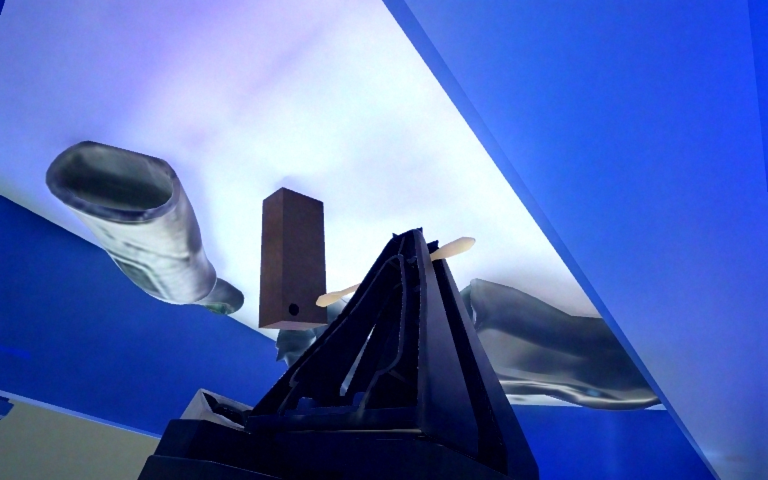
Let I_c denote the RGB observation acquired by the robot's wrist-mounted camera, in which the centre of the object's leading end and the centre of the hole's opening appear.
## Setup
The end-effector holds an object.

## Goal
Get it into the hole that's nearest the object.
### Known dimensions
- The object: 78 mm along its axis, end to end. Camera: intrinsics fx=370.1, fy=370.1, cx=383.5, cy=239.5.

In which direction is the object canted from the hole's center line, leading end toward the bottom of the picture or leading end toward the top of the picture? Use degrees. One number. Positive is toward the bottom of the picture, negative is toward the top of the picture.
3
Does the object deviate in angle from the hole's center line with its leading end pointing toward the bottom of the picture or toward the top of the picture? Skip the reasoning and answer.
Down
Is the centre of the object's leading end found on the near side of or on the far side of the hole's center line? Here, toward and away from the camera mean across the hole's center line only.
Far side
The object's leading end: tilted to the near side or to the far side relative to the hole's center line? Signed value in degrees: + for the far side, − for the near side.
-2
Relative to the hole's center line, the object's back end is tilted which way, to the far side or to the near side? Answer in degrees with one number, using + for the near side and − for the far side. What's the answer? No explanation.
-2
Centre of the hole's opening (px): [293, 309]
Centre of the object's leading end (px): [317, 303]
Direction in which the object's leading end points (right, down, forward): [-0.75, 0.36, 0.56]
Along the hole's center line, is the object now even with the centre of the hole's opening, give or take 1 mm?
No
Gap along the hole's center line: 14.1 mm
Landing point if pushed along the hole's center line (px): [297, 309]
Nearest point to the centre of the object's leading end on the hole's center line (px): [313, 303]
